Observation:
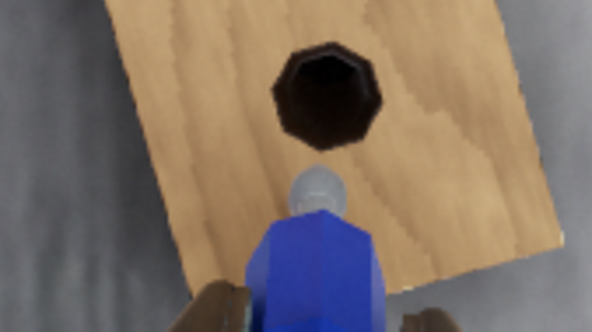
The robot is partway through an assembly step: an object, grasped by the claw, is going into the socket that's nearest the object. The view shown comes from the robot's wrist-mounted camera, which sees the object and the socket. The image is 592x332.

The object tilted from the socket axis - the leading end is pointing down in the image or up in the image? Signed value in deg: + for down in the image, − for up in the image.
-8

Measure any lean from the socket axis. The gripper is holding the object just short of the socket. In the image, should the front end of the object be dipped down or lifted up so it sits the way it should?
down

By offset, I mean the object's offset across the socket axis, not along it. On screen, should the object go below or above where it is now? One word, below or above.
above

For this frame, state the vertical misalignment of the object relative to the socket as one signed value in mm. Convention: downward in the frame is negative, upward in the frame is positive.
-2 mm
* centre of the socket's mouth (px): (327, 97)
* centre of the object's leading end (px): (318, 172)
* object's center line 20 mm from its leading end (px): (314, 291)
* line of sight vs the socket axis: 14°
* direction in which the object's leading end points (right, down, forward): [0.03, -0.20, 0.98]

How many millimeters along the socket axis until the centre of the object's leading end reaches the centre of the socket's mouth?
Hard to tell when looking along the axis: about 0 to 19 mm. A look from the side would settle it.
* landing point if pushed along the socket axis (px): (318, 120)
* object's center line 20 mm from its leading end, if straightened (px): (319, 251)
